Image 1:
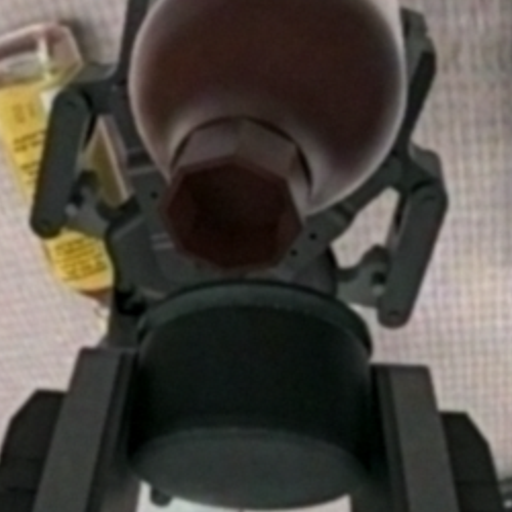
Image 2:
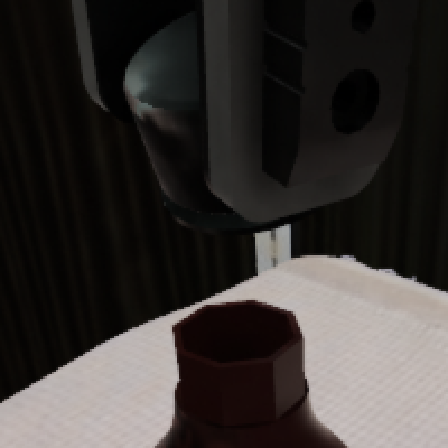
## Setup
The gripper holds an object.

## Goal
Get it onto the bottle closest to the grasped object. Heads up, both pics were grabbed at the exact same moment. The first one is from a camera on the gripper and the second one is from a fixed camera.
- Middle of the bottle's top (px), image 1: [229, 218]
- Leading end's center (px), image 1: [255, 345]
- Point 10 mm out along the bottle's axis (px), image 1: [220, 255]
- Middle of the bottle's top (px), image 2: [237, 330]
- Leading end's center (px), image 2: [259, 169]
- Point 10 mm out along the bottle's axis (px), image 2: [233, 278]
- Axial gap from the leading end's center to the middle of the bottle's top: 30 mm
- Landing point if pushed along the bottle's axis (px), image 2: [268, 345]
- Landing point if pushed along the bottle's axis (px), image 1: [276, 214]
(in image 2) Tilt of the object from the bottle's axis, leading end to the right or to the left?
Right
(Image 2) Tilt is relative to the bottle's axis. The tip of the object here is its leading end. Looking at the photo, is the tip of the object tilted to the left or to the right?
To the right.
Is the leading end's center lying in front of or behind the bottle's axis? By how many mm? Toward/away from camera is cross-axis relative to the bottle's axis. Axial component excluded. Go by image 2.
In front, 6 mm
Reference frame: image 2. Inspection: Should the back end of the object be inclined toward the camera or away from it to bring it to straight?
The back end should be inclined 12° away from the camera.
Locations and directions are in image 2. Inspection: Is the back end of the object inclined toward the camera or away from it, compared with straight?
The back end is inclined 12° toward the camera.
